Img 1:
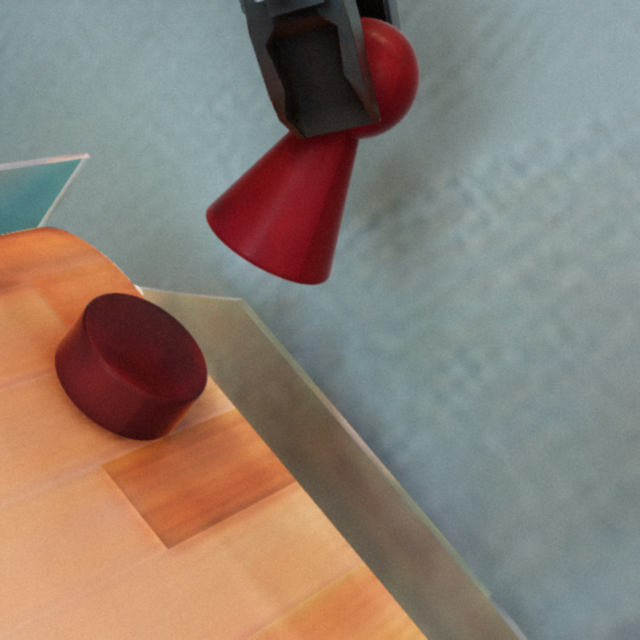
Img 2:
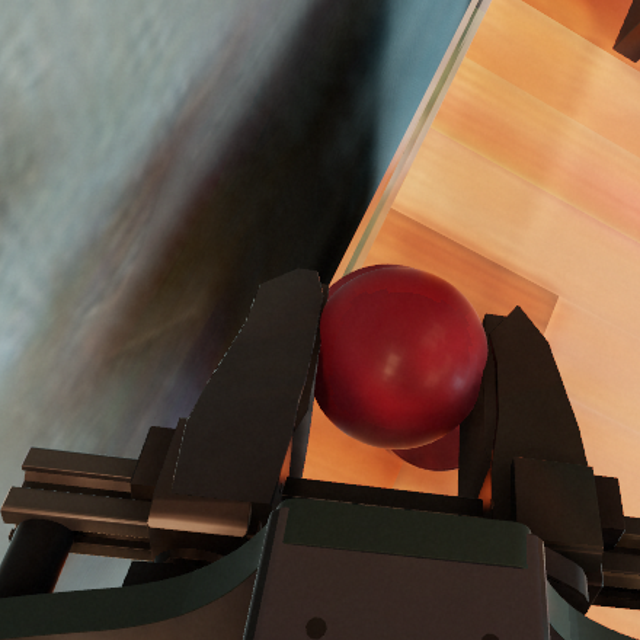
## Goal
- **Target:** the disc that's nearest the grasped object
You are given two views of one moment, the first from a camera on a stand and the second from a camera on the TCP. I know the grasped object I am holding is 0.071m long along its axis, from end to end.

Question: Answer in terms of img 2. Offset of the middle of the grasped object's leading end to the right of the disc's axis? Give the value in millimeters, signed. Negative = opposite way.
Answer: -23.5
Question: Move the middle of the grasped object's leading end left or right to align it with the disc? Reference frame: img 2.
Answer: Right
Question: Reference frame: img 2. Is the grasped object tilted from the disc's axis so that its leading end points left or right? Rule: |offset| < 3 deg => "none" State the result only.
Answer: Right
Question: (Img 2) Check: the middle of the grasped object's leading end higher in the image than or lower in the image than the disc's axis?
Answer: Higher
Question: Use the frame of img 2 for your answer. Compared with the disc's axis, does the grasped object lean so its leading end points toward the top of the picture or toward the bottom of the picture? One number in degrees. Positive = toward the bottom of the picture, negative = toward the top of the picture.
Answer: -9
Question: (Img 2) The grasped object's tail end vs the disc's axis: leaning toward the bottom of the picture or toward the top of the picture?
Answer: Down
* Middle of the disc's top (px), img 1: [148, 345]
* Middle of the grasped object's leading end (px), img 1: [266, 246]
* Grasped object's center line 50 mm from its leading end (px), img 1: [353, 92]
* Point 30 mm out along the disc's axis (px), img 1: [206, 273]
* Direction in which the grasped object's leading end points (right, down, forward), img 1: [-0.48, 0.81, 0.35]
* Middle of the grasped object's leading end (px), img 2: [387, 346]
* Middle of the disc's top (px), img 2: [442, 398]
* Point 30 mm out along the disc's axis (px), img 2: [475, 391]
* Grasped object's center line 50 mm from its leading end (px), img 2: [398, 356]
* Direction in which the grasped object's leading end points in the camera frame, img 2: [-0.15, 0.05, 0.99]
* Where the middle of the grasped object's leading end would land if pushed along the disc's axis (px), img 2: [360, 361]
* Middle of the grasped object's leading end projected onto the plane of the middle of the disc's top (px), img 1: [200, 326]
